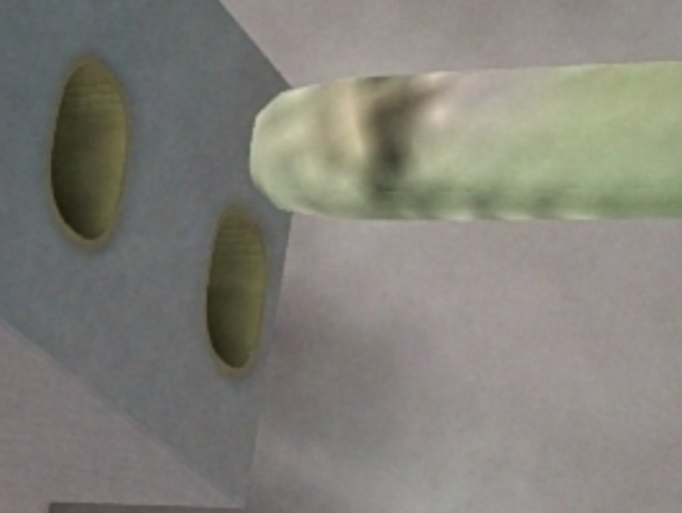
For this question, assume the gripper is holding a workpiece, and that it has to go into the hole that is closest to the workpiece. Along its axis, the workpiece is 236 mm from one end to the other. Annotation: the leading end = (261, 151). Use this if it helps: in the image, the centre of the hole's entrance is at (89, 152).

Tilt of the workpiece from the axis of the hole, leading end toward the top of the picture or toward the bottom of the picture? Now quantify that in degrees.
Up, 2.3 deg
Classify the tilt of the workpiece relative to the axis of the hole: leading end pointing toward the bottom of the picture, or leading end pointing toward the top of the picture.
Up
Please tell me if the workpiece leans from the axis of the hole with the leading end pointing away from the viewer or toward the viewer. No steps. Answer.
Toward
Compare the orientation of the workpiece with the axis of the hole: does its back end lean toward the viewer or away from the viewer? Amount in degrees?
Away, 4.9 deg
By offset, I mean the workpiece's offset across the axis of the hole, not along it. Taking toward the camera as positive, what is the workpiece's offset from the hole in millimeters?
1.1 mm
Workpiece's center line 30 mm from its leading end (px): (552, 143)
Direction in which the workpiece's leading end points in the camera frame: [-0.89, 0.01, 0.45]
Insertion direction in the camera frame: [-0.85, 0.04, 0.52]
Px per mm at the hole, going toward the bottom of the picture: 9.1
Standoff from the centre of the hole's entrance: 21.3 mm
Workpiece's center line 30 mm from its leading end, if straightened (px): (545, 131)
